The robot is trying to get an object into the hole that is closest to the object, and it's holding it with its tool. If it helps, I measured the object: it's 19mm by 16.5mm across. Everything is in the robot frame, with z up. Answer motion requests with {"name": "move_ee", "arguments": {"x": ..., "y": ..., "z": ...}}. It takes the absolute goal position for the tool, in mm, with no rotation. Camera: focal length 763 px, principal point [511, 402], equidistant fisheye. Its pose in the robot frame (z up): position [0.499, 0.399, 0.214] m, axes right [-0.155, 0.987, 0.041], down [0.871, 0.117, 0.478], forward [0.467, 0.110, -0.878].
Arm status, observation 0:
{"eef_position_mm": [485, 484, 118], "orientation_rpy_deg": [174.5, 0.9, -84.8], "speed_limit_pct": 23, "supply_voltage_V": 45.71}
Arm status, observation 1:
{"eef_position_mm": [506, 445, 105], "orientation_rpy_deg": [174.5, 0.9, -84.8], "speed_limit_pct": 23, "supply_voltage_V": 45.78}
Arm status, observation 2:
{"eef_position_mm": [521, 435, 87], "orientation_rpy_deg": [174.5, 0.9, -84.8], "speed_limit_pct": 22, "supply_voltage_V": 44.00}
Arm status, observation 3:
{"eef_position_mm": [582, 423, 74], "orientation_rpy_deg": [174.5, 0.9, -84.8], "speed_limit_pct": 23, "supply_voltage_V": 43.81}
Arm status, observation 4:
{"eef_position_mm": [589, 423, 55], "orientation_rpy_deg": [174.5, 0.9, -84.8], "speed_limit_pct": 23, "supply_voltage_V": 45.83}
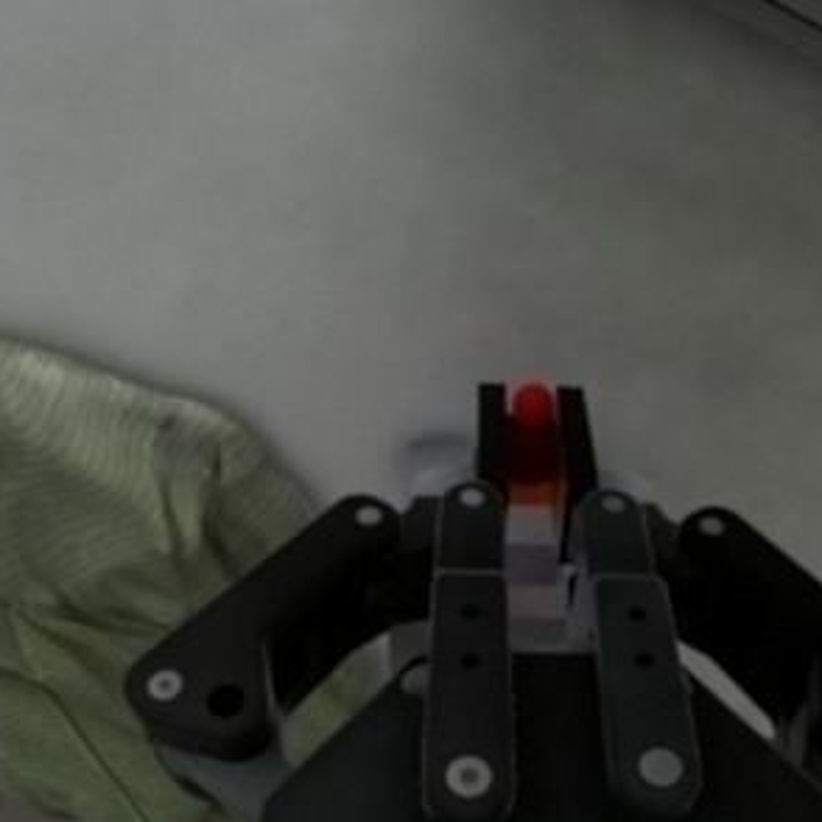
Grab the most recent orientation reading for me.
[174.5, 0.9, -84.8]
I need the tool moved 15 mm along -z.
{"name": "move_ee", "arguments": {"x": 589, "y": 423, "z": 40}}
